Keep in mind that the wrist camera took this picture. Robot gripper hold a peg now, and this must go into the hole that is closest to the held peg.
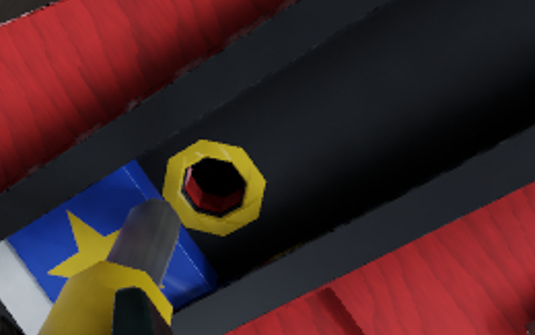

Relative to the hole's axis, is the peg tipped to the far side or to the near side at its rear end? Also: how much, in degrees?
Far side, 6 degrees
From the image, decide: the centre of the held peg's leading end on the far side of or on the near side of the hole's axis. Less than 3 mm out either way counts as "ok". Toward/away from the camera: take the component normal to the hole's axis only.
Far side
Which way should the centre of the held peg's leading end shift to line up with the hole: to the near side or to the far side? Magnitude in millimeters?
Near side, 5 mm
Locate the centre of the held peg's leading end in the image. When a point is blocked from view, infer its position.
(157, 216)
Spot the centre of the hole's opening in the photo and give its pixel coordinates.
(212, 188)
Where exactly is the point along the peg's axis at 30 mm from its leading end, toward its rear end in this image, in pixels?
(117, 309)
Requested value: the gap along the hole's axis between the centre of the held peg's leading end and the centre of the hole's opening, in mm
11 mm
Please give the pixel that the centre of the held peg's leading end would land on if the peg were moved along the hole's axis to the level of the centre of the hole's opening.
(168, 194)
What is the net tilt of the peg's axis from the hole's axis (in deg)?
6 degrees
